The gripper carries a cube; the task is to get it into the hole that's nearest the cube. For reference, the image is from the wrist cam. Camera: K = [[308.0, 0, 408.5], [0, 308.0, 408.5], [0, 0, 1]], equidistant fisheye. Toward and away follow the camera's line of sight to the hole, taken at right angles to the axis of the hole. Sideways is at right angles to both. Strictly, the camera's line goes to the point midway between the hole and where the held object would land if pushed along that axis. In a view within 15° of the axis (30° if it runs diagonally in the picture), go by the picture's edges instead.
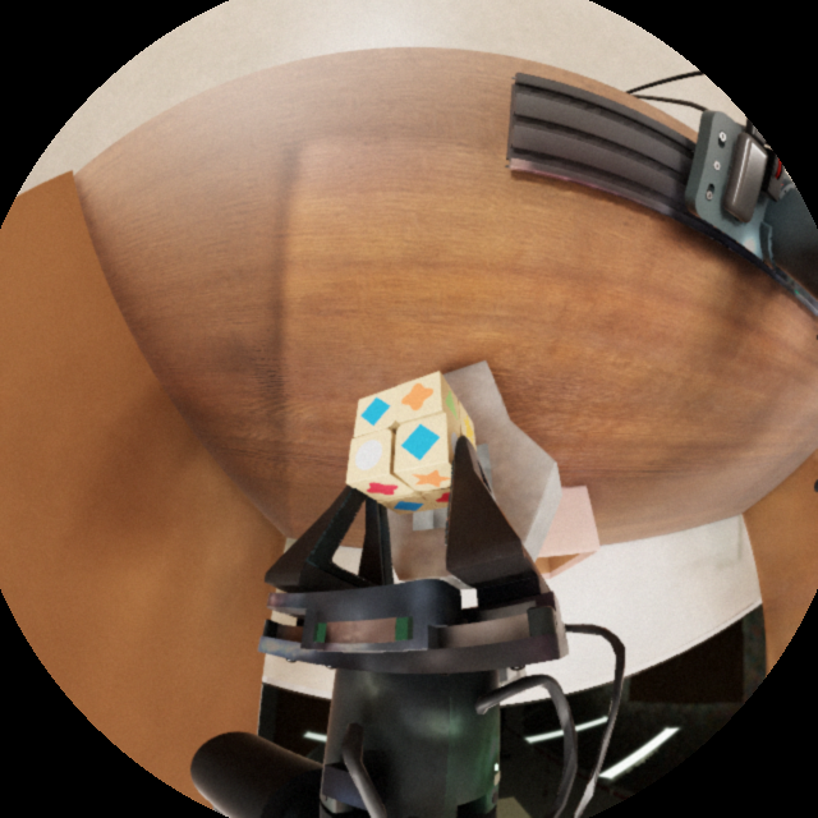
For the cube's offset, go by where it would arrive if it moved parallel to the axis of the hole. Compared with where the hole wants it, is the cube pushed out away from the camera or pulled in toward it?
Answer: Pushed out

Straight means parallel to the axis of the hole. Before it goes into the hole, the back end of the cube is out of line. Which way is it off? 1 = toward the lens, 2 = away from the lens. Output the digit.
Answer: 1

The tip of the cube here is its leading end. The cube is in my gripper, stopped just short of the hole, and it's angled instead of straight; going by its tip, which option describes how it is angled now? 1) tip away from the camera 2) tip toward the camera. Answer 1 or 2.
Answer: 1

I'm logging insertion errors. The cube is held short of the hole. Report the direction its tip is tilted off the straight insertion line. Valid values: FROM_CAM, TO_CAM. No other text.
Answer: FROM_CAM
